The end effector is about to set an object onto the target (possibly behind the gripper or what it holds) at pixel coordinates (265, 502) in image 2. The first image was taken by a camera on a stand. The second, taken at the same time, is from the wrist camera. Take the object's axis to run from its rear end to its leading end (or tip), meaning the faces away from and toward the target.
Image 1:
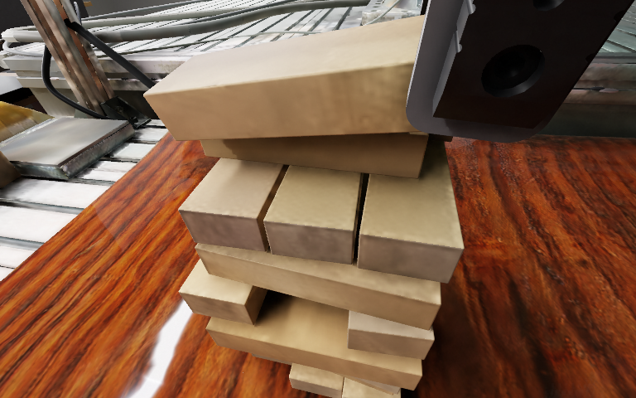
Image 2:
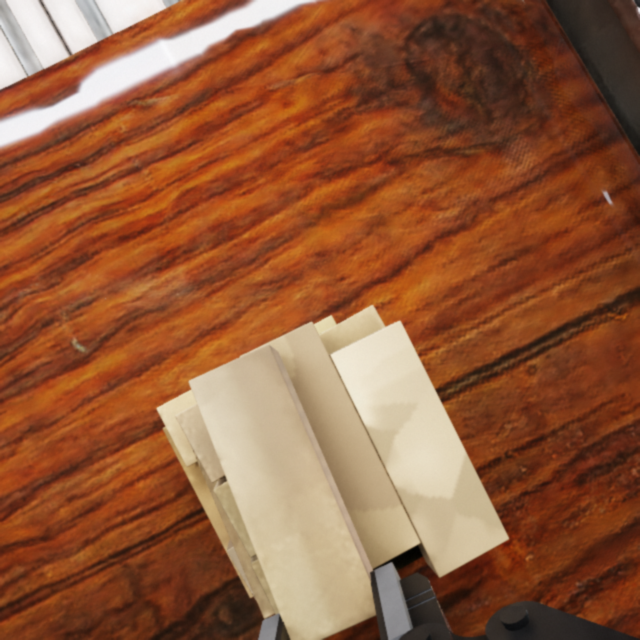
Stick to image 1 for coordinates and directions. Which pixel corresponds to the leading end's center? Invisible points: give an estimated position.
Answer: [303, 110]
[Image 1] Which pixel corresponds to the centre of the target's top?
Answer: [315, 195]
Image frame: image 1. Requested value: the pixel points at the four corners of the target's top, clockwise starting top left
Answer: [290, 165], [365, 176], [348, 235], [256, 217]
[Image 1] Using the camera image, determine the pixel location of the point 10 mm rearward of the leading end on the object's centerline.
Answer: [292, 75]
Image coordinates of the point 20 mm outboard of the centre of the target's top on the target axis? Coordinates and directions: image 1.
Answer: [310, 133]
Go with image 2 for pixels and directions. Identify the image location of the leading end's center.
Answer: [289, 485]
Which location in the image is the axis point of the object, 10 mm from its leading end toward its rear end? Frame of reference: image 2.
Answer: [284, 488]
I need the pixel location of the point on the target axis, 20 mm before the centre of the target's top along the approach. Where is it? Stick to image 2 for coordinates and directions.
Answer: [264, 517]
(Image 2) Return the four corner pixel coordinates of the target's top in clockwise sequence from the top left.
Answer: [211, 482], [285, 448], [317, 522], [243, 557]
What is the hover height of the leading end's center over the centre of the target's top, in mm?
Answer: 21.1 mm
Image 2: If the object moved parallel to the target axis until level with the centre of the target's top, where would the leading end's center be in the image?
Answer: [287, 473]
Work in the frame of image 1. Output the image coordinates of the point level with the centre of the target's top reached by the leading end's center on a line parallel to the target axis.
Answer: [308, 173]
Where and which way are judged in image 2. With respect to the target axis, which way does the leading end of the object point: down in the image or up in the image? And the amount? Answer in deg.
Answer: down, 4.5°
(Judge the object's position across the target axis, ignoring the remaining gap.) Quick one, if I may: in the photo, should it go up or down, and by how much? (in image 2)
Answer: Down, 9.0 mm
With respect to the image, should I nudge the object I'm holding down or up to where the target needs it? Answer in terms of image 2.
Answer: down
